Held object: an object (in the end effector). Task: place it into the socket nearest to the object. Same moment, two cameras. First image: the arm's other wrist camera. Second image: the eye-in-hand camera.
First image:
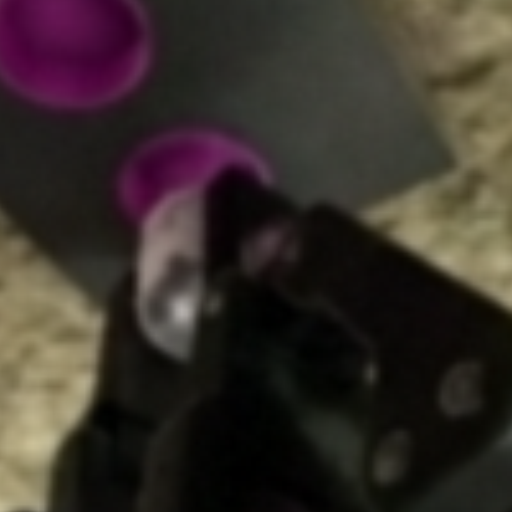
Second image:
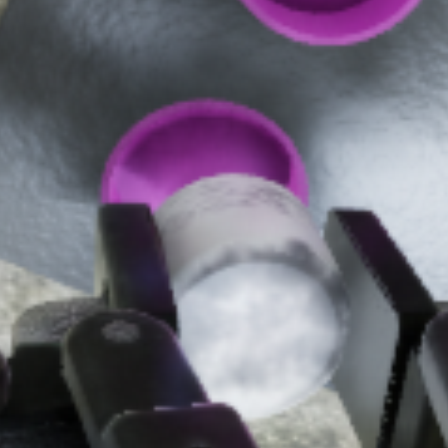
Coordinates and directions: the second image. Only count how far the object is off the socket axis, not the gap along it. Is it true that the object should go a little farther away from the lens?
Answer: No
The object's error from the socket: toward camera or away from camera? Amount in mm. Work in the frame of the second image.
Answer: Away from camera, 3.5 mm.
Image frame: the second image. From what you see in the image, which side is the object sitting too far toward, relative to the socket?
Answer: The right
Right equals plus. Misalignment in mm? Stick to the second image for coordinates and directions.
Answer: 2.7 mm
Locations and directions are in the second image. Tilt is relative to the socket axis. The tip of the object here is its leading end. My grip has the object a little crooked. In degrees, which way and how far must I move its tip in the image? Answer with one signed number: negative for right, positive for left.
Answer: -6°
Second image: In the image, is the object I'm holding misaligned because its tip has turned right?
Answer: No
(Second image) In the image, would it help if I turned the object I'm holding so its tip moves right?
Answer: Yes
